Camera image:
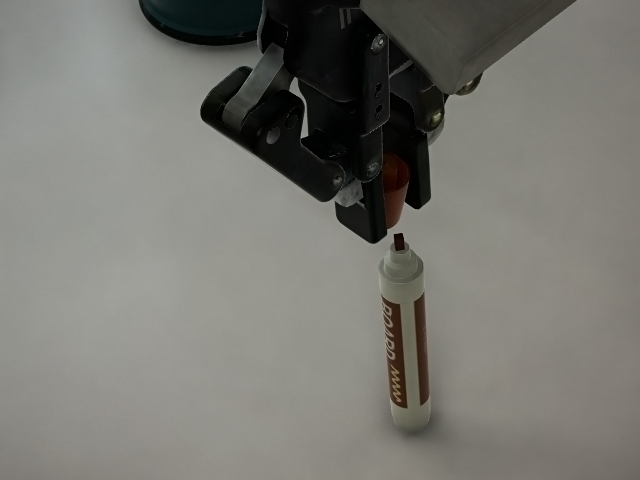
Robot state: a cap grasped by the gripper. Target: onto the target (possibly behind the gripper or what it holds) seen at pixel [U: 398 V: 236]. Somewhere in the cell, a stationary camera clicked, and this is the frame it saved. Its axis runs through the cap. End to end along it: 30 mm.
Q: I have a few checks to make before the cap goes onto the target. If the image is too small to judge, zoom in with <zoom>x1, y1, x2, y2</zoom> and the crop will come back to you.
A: <zoom>310, 120, 450, 260</zoom>
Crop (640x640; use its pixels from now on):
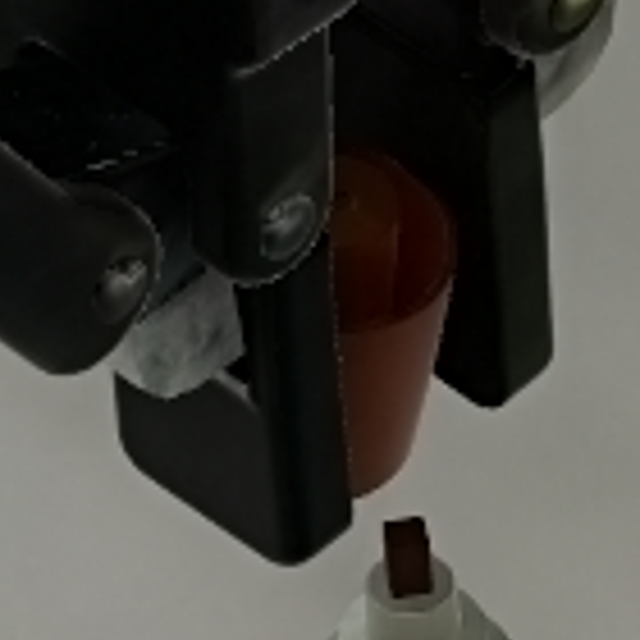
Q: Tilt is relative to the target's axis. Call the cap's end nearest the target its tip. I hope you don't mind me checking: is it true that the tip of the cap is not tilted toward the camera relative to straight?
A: Yes
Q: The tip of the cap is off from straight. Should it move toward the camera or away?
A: toward
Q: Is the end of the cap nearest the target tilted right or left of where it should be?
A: left
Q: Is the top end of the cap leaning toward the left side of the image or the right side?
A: Right side
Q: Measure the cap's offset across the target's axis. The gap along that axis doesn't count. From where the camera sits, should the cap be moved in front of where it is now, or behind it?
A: in front
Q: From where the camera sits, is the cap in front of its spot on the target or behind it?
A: behind
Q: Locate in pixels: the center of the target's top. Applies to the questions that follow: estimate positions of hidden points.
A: [405, 531]
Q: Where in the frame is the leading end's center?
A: [308, 418]
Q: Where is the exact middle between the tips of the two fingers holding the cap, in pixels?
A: [337, 419]
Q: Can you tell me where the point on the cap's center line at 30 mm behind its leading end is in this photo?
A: [343, 202]
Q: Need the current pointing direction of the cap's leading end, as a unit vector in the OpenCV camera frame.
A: [-0.06, 0.56, 0.82]
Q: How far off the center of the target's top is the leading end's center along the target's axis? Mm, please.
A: 10.5 mm
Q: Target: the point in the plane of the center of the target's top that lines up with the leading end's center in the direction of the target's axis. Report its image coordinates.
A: [315, 507]
